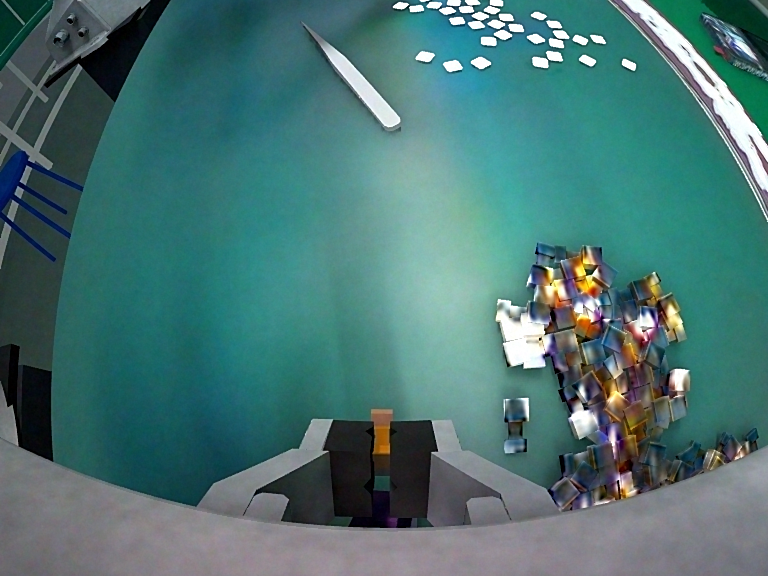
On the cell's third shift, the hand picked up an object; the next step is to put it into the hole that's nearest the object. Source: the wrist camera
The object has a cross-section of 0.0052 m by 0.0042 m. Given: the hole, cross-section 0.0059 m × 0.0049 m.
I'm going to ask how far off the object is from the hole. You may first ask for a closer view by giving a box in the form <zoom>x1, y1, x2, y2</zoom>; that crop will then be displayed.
<zoom>300, 390, 470, 560</zoom>
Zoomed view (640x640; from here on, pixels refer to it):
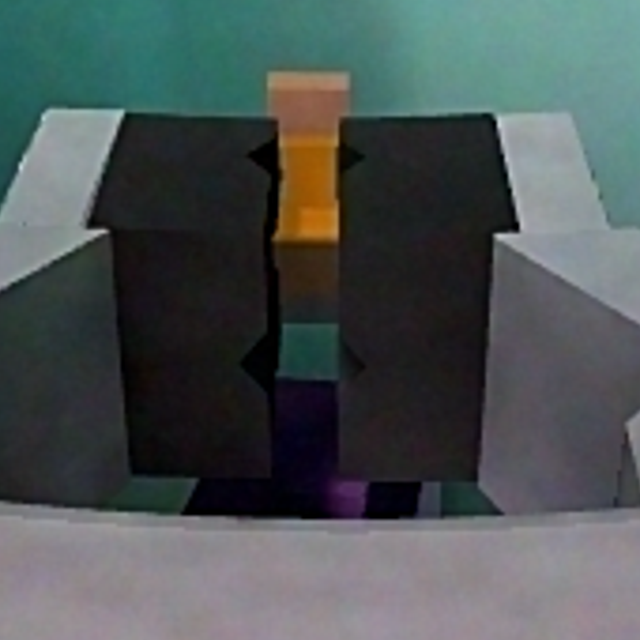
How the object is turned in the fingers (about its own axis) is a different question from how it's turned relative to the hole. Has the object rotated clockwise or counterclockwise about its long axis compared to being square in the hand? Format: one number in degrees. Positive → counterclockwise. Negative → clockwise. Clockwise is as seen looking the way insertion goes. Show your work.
Across its leading end, its midline runs from (270, 303) to (349, 304)
Square in the fingers, that would run from (270, 304) to (349, 304)
So it's rolled about 0°
So: 0
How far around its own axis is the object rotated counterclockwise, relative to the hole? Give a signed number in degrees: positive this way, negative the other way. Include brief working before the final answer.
Across its leading end, its midline runs from (270, 303) to (349, 304)
Matched to the hole, that would run from (271, 300) to (349, 308)
So it's rolled about 8° counterclockwise
So: 8
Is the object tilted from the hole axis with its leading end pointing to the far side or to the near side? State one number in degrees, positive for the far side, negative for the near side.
12
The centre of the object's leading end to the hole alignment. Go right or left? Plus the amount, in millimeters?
right, 0.1 mm
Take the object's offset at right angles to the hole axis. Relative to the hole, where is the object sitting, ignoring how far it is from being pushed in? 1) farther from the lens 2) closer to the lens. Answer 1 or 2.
1
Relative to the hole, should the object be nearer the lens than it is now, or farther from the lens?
Nearer
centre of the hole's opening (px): (317, 514)
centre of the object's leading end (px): (310, 304)
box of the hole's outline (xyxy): [266, 491, 367, 537]
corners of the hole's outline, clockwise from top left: (280, 491), (367, 497), (356, 537), (266, 530)
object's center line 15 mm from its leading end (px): (307, 117)
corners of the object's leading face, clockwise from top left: (272, 285), (349, 285), (349, 324), (269, 323)
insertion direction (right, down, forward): [0.02, 1.00, -0.04]
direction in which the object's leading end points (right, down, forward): [0.01, 0.98, 0.18]
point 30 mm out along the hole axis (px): (307, 102)
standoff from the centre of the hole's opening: 13.5 mm
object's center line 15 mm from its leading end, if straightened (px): (304, 96)
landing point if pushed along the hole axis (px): (314, 468)
